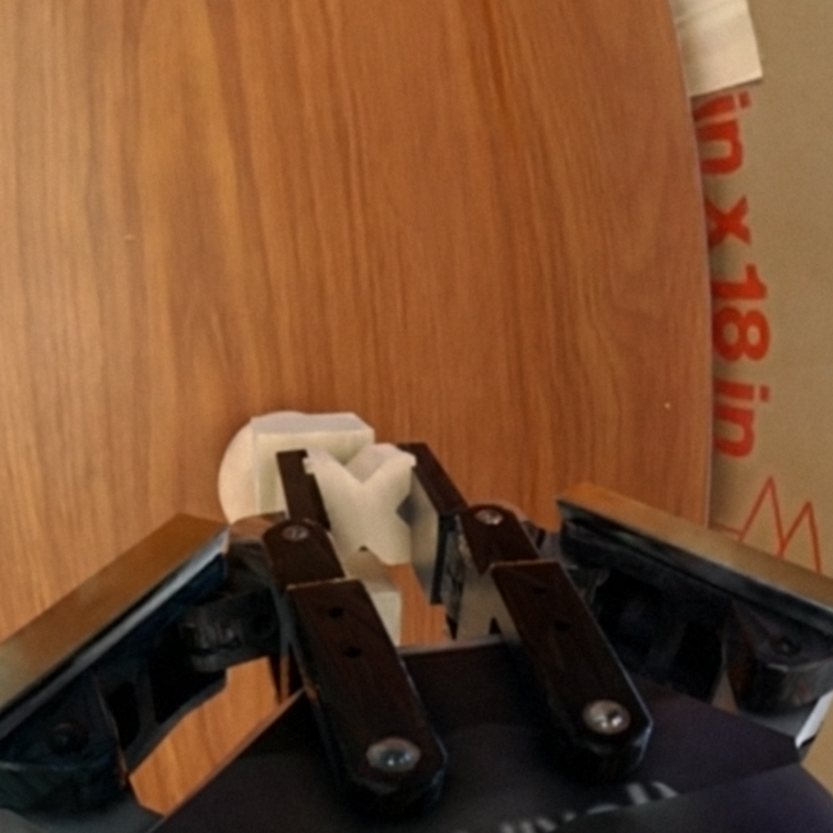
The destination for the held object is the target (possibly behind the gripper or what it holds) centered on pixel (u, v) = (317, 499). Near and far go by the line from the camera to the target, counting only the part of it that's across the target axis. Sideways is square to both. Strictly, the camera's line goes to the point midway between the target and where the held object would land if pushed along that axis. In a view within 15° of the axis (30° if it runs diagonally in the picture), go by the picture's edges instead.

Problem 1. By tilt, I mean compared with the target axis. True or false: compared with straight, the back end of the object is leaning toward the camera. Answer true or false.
true
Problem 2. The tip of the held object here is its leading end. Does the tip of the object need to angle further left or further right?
Further right
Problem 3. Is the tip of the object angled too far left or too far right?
Too far left
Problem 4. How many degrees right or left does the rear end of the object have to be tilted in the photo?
3° left.
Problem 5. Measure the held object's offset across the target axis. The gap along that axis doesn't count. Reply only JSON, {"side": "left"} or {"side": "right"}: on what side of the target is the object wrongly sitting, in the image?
{"side": "right"}
